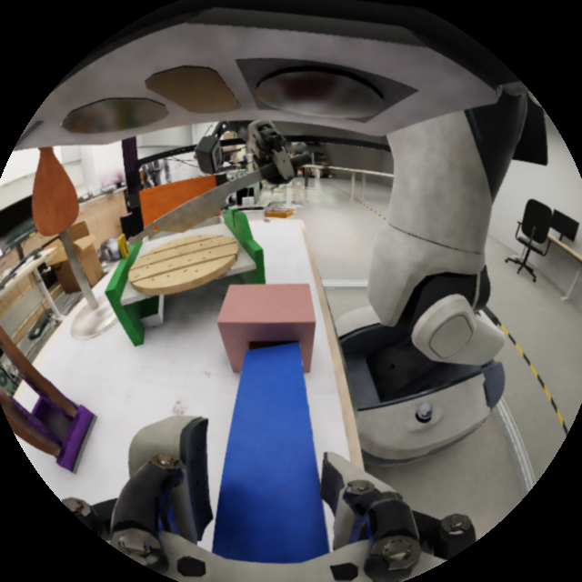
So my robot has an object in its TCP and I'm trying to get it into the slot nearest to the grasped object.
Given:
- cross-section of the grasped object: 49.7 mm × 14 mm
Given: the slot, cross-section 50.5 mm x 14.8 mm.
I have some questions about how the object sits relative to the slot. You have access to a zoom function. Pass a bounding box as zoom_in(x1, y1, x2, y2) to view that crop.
zoom_in(160, 260, 420, 520)
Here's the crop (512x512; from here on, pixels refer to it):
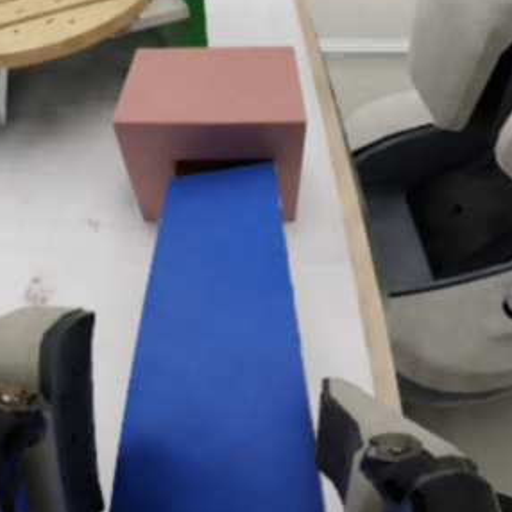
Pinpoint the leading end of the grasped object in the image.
[223, 181]
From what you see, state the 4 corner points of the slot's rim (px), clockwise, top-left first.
[169, 159], [276, 158], [275, 178], [174, 178]
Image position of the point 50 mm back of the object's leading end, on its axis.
[221, 257]
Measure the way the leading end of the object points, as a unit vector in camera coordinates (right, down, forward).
[-0.05, -0.34, 0.94]
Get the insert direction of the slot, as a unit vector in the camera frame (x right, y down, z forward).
[-0.03, -0.57, 0.82]
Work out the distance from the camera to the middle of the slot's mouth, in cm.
20.7 cm
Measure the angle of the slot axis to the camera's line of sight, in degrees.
50°
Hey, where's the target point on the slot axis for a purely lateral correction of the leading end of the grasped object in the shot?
[223, 181]
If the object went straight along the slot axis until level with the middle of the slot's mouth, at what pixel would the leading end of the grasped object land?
[224, 170]
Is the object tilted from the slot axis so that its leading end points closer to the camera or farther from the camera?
farther
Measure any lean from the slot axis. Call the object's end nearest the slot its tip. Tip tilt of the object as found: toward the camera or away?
As found, the tip is tilted 15° away from the camera.
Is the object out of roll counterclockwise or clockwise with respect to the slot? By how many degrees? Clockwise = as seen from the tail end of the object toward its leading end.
counterclockwise, 10°
